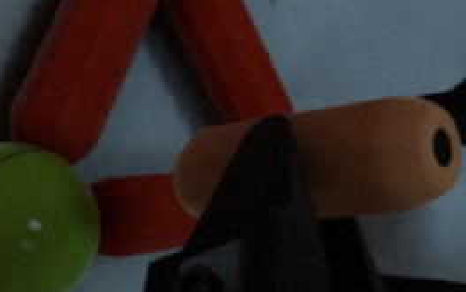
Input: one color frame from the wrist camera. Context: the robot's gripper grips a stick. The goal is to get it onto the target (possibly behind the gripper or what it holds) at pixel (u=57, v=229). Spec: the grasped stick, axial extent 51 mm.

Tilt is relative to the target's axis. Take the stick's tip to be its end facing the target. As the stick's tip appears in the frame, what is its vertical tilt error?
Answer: Tip tilted down

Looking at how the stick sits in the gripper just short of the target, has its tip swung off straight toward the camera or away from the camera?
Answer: Its tip has swung 7.1° toward the camera.

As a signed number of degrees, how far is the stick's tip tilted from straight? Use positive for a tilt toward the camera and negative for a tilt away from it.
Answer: +7.1°

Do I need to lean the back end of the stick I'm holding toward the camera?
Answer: Yes.

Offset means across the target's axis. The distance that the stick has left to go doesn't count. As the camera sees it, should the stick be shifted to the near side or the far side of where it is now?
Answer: the near side

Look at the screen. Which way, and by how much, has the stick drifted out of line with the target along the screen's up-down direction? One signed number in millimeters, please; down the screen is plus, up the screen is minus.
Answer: -8.3 mm

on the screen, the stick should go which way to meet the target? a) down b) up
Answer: a

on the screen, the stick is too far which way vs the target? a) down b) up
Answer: b
